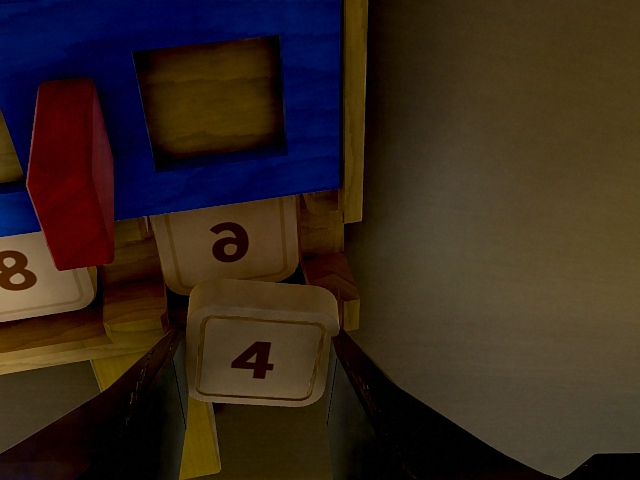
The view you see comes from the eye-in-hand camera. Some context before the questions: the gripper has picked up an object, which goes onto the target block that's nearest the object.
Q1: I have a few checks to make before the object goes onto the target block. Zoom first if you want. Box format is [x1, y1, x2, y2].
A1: [50, 100, 430, 480]
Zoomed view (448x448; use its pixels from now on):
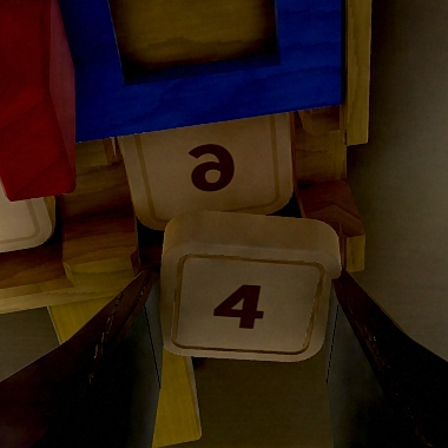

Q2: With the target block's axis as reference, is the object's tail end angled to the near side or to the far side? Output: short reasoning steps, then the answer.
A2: Leading end at [246, 272]
10 mm back along its center line: [246, 319]
If it were straight, that would be at [255, 319]
The difference has a component of 1.6 px to the near side
At about 3.91 px/mm, that's 1.6 / 3.91 = 0.4 mm
Its tail end leans asin(0.4 / 10) = 2° that way, so its leading end points to the far side
Final answer: Near side

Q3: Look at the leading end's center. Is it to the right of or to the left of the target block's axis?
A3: Right

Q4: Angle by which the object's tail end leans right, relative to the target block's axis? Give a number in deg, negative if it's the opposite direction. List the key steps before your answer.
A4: Leading end at [246, 272]
10 mm back along its center line: [246, 319]
If it were straight, that would be at [255, 319]
The difference has a component of 9.4 px left
At about 6.32 px/mm, that's 9.4 / 6.32 = 1.5 mm
Its tail end leans asin(1.5 / 10) = 9° that way, so its leading end points right
Final answer: -9

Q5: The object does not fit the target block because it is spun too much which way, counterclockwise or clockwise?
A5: clockwise

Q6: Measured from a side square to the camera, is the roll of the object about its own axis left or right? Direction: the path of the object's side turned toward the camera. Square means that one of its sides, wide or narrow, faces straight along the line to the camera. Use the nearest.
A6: Right

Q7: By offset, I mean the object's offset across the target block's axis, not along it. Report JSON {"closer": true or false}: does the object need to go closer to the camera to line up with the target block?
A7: {"closer": true}
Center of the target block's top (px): [210, 167]
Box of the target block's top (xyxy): [112, 89, 295, 237]
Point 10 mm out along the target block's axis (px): [218, 208]
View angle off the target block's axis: 42°
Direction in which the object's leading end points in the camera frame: [-0.05, -0.65, 0.76]
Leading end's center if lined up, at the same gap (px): [221, 228]
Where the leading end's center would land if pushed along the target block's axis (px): [234, 211]
